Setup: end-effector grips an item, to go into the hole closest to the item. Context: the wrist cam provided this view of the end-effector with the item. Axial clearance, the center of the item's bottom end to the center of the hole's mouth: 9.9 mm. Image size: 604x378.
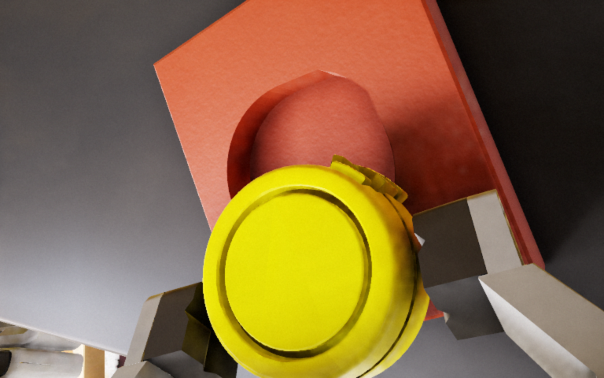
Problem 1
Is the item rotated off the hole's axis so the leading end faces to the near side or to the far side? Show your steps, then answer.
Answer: Leading end at (330, 270)
10 mm back along its center line: (311, 267)
If it were straight, that would be at (310, 282)
The difference has a component of 4.0 px to the near side
At about 4.46 px/mm, that's 4.0 / 4.46 = 0.9 mm
Its tail end leans asin(0.9 / 10) = 5° that way, so its leading end points to the far side
Final answer: far side

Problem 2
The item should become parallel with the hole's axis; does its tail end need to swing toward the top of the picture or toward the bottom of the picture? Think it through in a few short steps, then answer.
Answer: Leading end at (330, 270)
10 mm back along its center line: (311, 267)
If it were straight, that would be at (310, 282)
The difference has a component of 14.6 px toward the top of the picture
At about 5.14 px/mm, that's 14.6 / 5.14 = 2.8 mm
Its tail end leans asin(2.8 / 10) = 16° that way, so its leading end points toward the bottom of the picture
Final answer: down

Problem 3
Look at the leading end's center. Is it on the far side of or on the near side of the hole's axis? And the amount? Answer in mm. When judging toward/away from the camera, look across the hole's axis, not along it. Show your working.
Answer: Leading end at (330, 270), hole at (305, 169)
Gap along the axis ≈ 9.9 mm
Pushed straight in, it lands at (347, 261)
Its miss has a component of 13.4 px to the near side
Scale that way ≈ 3.82 px/mm
Offset = 13.4 / 3.82 = 3.5 mm
Final answer: near side, 3.5 mm
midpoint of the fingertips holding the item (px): (315, 260)
